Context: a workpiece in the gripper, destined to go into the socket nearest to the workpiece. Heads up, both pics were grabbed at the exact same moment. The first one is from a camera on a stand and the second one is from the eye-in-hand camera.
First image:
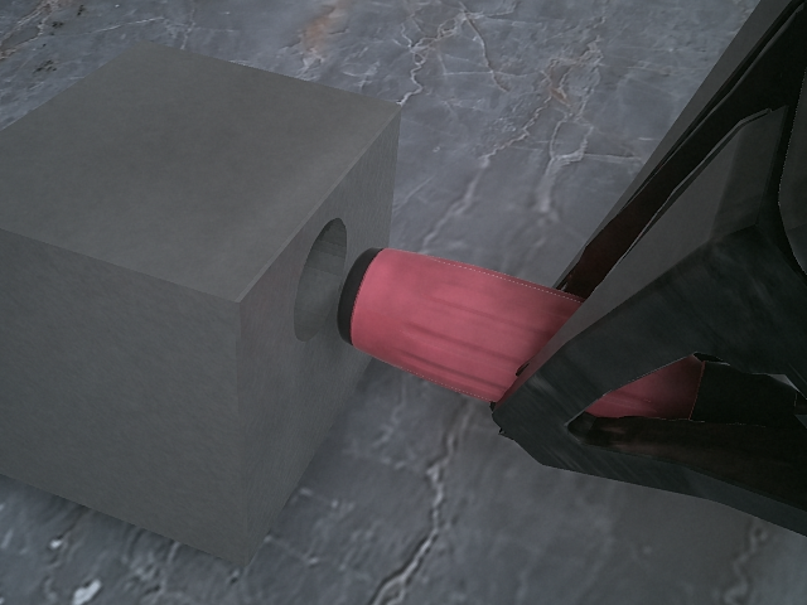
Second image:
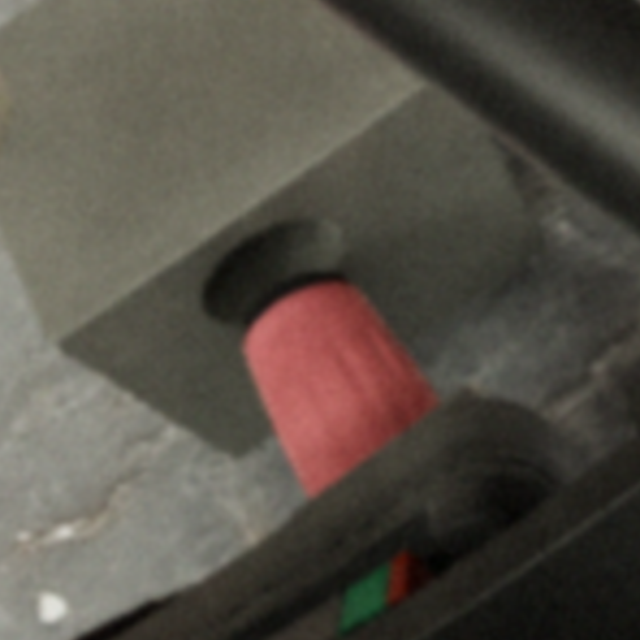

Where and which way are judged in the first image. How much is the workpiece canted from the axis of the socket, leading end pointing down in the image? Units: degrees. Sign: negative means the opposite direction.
-1
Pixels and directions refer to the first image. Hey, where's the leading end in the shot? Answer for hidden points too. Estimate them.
[350, 291]
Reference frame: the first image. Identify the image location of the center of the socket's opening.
[321, 280]
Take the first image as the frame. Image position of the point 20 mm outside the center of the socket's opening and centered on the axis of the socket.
[422, 310]
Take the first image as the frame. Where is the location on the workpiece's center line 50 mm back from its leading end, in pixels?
[614, 375]
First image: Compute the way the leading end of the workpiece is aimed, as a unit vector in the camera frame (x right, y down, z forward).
[-0.93, -0.29, 0.24]
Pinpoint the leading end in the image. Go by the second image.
[290, 302]
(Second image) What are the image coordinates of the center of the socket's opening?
[273, 272]
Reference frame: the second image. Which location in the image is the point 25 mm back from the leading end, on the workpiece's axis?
[365, 433]
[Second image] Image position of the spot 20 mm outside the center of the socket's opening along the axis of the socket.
[333, 372]
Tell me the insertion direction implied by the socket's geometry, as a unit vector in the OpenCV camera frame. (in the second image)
[-0.43, -0.60, 0.68]
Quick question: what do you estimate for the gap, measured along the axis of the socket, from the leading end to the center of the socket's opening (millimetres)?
6 mm
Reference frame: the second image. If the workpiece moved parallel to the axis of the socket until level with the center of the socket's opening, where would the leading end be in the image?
[273, 273]
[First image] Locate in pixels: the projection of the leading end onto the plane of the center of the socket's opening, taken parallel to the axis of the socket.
[321, 282]
